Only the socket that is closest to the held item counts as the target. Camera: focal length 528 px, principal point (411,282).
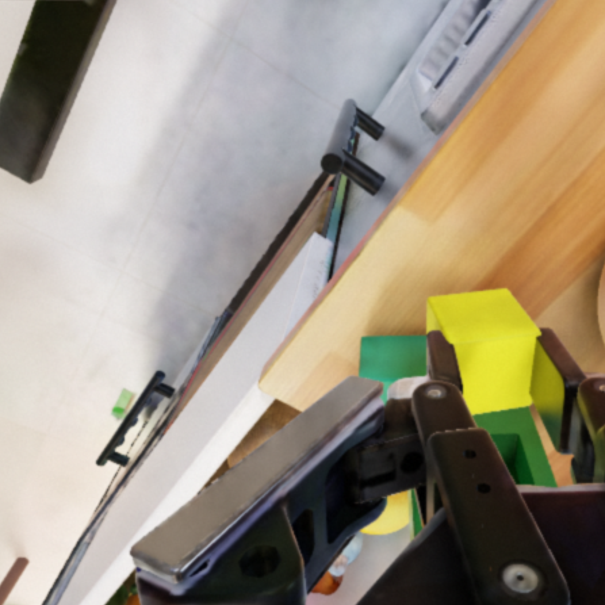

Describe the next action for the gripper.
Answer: Twist the held item 9° clockwise, as seen from its rear end. Shift the held item 7.7 mm right and 6.4 mm farther from the camera. Then push it straight in.

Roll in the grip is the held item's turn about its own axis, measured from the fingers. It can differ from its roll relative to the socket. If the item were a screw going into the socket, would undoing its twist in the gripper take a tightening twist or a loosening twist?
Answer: It would take a tightening twist of 11 degrees.

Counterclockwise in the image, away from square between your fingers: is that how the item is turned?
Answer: Yes

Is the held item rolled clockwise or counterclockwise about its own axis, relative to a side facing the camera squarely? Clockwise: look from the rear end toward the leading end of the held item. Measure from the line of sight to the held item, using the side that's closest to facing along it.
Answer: Counterclockwise
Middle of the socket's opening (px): (489,462)
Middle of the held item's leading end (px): (476,384)
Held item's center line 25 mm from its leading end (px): (480,324)
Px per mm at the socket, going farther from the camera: 1.9
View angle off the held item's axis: 51°
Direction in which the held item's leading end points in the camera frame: [0.00, 0.88, 0.47]
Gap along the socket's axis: 42.3 mm
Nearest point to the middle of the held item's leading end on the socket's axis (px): (499,376)
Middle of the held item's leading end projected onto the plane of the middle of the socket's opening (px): (468,471)
